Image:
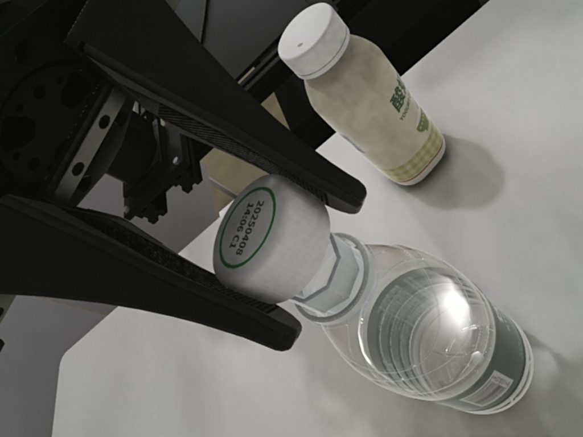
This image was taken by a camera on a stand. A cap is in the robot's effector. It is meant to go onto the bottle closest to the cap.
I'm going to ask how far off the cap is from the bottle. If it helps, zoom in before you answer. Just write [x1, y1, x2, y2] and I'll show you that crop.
[220, 110, 480, 370]
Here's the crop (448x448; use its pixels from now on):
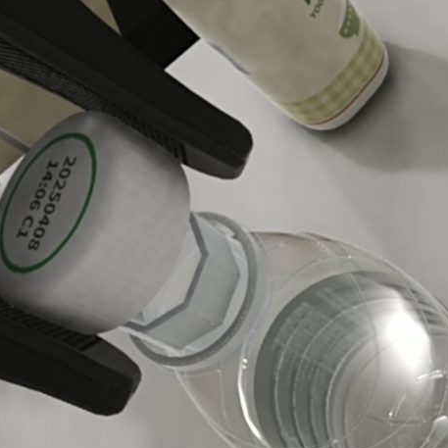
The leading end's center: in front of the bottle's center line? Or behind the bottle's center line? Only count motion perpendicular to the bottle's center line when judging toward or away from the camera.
In front
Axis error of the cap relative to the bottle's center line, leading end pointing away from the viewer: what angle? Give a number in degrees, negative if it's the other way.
-8.7
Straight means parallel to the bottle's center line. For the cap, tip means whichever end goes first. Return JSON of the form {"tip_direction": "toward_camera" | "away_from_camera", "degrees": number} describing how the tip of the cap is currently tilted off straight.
{"tip_direction": "toward_camera", "degrees": 8.7}
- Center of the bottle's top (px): (146, 264)
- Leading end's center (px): (117, 237)
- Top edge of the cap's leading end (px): (163, 149)
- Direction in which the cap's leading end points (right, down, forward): [0.72, 0.41, 0.55]
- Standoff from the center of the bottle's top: 19.4 mm
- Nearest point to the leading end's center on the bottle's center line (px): (75, 225)
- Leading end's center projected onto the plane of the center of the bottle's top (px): (187, 277)
